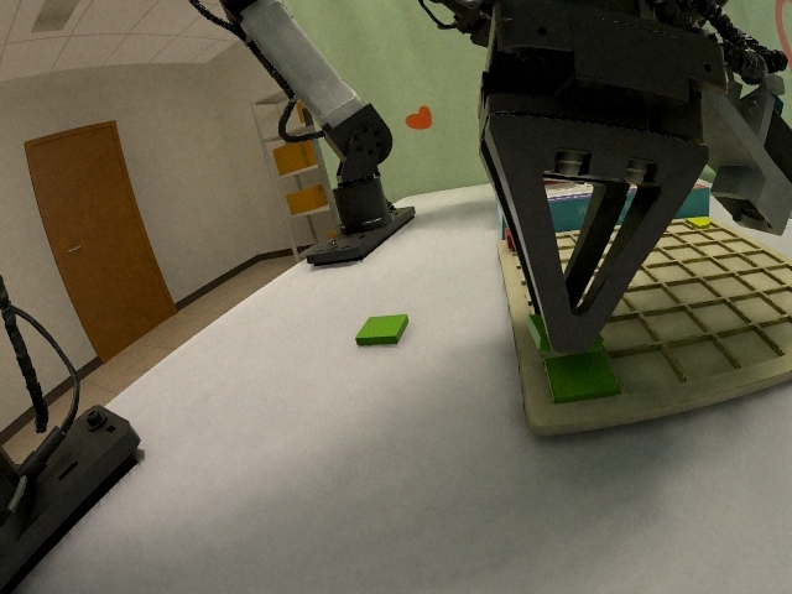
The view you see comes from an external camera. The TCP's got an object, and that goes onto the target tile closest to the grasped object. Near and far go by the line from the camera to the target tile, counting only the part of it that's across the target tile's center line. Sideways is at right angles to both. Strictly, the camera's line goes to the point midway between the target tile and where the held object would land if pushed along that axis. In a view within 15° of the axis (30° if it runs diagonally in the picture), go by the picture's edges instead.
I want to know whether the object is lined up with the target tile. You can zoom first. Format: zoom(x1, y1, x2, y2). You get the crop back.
zoom(470, 250, 670, 450)
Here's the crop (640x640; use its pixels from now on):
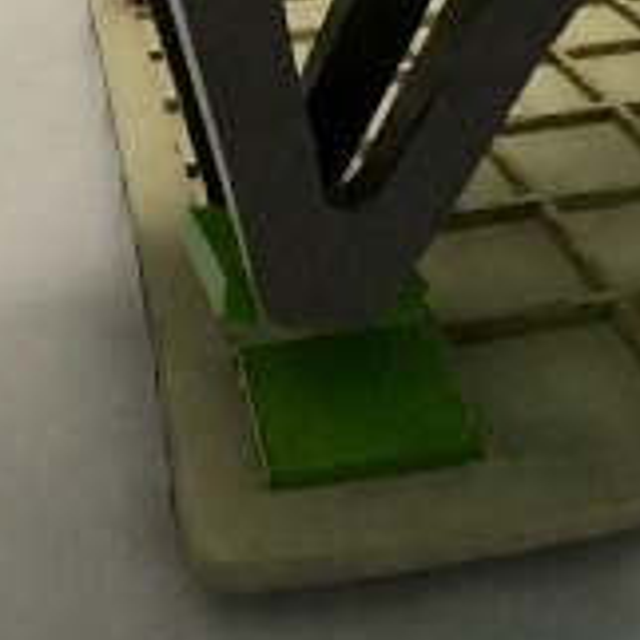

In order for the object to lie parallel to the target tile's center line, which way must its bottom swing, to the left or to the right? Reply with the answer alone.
right

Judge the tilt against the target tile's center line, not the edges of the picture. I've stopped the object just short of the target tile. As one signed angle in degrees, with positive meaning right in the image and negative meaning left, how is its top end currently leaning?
9°

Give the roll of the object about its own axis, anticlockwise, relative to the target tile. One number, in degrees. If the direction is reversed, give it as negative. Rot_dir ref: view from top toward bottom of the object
3

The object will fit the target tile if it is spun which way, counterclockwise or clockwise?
clockwise

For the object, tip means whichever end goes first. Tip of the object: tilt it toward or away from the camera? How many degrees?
Away, 11°

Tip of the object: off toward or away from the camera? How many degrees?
Toward, 11°

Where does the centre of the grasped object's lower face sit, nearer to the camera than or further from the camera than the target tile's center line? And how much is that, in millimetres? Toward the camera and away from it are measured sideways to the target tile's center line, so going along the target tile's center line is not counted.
further, 10 mm

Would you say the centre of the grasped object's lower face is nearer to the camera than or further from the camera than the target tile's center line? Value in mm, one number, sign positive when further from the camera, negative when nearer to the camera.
10

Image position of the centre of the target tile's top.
(353, 392)

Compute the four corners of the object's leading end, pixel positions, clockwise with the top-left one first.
(182, 241), (358, 246), (422, 326), (220, 323)

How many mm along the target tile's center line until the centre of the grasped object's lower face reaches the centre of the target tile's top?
9 mm

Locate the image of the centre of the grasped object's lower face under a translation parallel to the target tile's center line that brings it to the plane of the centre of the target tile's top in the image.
(296, 342)
